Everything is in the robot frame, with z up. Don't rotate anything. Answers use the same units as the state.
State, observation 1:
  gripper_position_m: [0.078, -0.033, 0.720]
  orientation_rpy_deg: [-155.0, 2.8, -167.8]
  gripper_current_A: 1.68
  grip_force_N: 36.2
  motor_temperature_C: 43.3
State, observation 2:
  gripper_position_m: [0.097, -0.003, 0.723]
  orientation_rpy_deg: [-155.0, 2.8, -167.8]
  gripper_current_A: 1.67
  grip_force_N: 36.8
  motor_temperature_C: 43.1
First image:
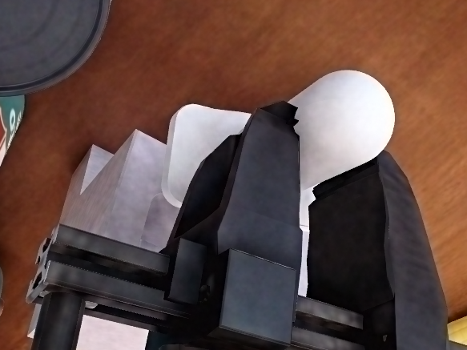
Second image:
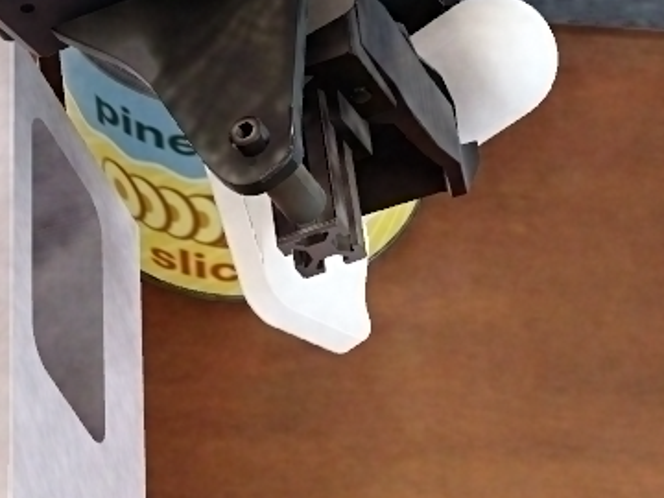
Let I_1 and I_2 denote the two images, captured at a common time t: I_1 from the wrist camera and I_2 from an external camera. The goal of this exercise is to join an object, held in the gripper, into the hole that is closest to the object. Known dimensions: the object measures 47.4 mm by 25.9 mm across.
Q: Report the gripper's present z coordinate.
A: 0.723 m
